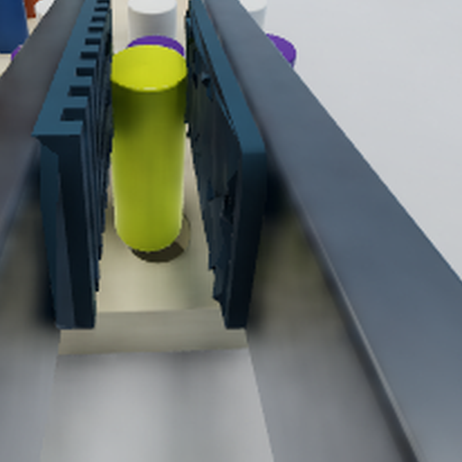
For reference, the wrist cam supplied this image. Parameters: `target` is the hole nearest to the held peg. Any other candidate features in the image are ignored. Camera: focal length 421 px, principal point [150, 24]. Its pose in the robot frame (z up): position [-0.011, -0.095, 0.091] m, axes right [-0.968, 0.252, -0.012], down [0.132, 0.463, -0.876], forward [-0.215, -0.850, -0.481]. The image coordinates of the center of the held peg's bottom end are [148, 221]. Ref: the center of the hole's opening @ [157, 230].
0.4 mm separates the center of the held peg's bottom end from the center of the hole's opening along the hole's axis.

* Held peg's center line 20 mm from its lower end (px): [148, 152]
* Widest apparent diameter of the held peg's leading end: 67 px
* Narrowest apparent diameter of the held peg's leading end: 58 px
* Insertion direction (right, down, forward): [0.01, 0.88, 0.48]
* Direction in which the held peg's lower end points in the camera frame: [0.00, 0.89, 0.46]
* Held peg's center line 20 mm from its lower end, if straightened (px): [147, 154]
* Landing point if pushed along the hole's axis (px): [148, 223]
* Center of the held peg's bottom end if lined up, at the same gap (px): [157, 228]

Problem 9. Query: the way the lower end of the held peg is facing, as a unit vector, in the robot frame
[0.02, 0.02, -1.00]

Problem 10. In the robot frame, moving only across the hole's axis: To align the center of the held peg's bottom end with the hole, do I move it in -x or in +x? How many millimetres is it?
1.4 mm -x

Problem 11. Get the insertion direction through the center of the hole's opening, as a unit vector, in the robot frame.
[0.00, 0.00, -1.00]

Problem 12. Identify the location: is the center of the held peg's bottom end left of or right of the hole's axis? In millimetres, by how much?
1.9 mm left

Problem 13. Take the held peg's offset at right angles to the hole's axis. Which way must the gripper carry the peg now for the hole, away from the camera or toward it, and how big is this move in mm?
Toward the camera, 1.8 mm.

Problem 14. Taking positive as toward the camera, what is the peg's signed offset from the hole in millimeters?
-1.8 mm

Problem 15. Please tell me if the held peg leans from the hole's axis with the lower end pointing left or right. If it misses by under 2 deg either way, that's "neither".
neither
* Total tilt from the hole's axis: 1 deg
